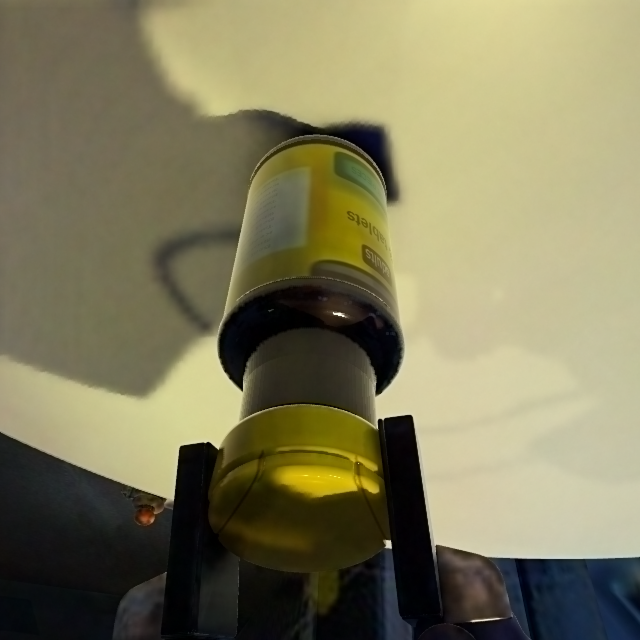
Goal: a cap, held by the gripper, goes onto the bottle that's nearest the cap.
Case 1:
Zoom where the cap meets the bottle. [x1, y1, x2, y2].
[130, 310, 420, 600]
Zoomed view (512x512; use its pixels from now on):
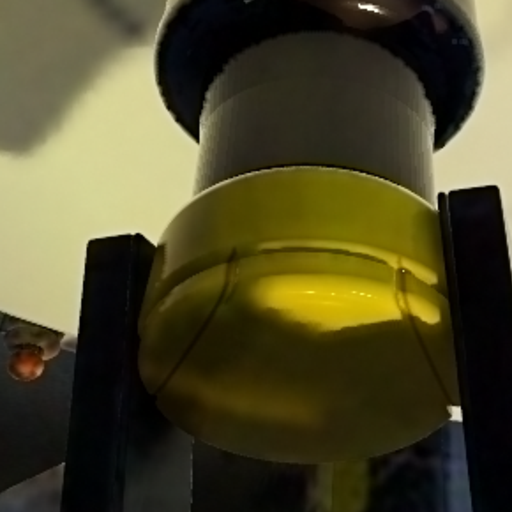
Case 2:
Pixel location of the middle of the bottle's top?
[312, 238]
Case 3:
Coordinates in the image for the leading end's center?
[310, 272]
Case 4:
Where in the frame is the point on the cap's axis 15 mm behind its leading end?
[306, 377]
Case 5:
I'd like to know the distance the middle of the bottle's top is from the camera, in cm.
12.8 cm
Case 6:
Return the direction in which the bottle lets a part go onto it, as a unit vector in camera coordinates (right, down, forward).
[0.03, -0.71, 0.70]
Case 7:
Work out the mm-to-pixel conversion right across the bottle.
7.6
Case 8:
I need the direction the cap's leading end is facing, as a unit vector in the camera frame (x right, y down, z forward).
[0.01, -0.62, 0.78]
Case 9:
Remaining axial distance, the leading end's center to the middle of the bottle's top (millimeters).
3.7 mm
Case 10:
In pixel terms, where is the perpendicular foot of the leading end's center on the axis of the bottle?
[311, 263]
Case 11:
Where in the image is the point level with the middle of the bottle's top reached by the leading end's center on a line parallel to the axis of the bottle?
[311, 247]
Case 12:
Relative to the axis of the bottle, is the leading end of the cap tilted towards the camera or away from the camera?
away
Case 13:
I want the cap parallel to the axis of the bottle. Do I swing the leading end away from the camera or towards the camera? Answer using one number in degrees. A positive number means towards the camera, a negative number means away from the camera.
7
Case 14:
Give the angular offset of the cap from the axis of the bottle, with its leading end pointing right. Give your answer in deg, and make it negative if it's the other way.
-1
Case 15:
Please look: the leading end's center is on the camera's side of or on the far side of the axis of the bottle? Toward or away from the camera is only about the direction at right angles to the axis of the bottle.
far side
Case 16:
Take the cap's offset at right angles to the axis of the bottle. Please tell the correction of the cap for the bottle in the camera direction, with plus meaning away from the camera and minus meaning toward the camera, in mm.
-2.1 mm
